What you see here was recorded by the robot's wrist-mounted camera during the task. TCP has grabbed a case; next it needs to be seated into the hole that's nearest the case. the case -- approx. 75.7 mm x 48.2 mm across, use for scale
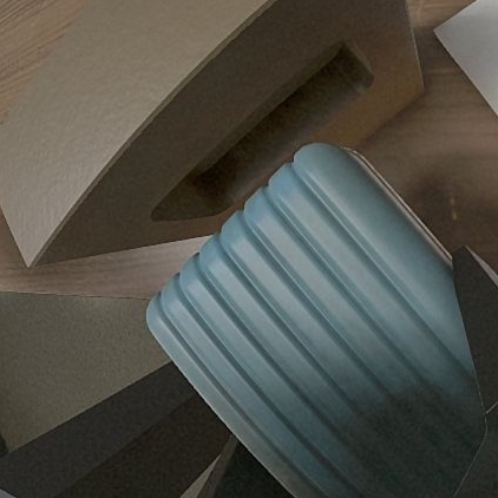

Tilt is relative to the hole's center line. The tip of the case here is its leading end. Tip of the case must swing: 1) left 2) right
2

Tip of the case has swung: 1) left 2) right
1

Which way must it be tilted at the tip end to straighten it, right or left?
right

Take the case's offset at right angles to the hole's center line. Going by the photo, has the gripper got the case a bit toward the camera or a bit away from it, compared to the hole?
A bit toward the camera, 1.7 mm.

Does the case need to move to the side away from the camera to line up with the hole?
Yes

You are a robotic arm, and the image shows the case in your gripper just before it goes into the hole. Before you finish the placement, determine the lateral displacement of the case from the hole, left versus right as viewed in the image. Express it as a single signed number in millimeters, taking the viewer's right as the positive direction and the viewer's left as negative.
-19.5 mm

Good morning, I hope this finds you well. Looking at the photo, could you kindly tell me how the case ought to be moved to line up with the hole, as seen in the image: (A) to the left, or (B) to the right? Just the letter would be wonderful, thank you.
B

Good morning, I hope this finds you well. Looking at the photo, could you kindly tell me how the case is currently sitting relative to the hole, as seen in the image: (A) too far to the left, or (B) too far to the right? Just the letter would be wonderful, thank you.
A
